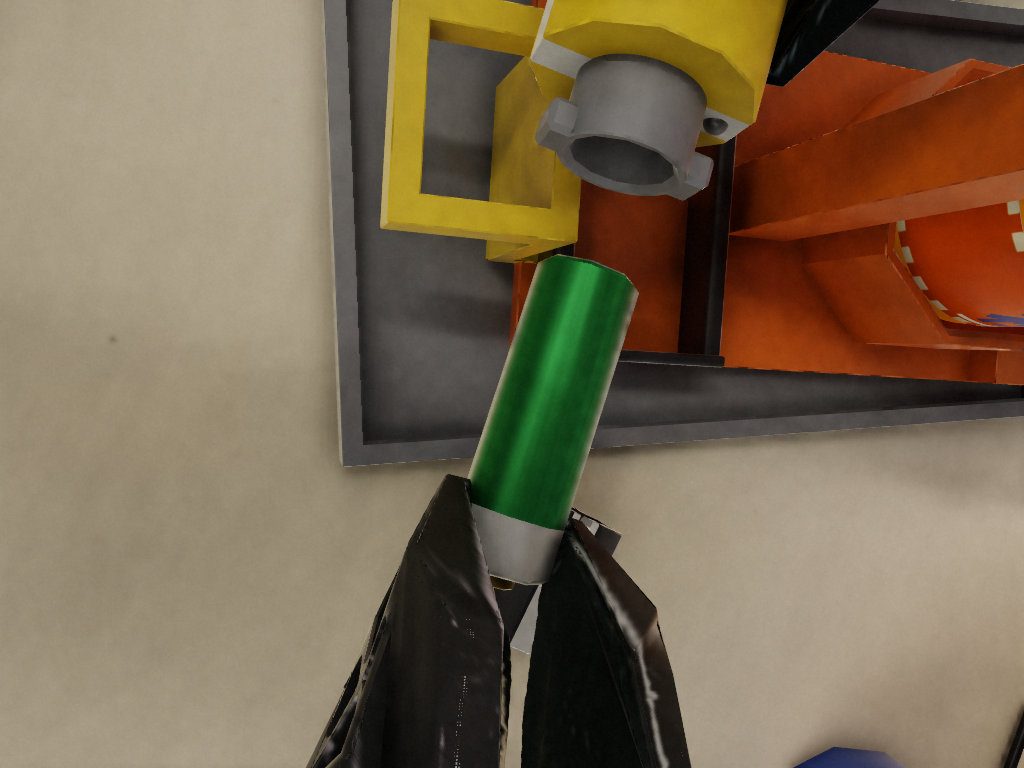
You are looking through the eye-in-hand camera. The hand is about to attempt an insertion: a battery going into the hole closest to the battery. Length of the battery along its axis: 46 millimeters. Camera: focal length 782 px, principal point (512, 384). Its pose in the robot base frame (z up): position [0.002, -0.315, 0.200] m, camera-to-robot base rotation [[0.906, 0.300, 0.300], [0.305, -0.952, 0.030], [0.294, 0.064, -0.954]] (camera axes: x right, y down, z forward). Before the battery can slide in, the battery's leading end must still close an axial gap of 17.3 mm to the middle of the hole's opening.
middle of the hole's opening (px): (619, 166)
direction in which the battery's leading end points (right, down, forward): [0.31, -0.95, 0.09]
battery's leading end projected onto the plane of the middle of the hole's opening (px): (621, 161)
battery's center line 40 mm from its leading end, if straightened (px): (512, 544)
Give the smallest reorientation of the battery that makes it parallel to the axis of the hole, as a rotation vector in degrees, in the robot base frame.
[-2, 0, 1]
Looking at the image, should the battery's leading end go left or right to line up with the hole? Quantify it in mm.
left, 0.1 mm
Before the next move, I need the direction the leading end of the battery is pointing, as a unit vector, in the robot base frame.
[0.02, 1.00, -0.05]
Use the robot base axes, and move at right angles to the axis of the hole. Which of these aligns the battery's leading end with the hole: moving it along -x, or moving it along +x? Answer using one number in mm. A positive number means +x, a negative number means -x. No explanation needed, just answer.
+0.6
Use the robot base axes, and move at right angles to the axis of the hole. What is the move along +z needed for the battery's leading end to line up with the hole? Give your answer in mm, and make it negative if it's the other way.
-1.8
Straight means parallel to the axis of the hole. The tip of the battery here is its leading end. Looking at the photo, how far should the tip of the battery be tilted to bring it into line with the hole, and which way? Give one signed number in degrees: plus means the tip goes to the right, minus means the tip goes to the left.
-1.8°
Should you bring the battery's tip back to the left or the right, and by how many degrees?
The left, 1.8°
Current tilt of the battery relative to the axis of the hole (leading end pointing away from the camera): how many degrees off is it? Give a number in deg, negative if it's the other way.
-1.3
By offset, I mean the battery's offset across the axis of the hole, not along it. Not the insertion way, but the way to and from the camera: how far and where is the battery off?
1.9 mm too close to the camera
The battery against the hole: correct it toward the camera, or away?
away
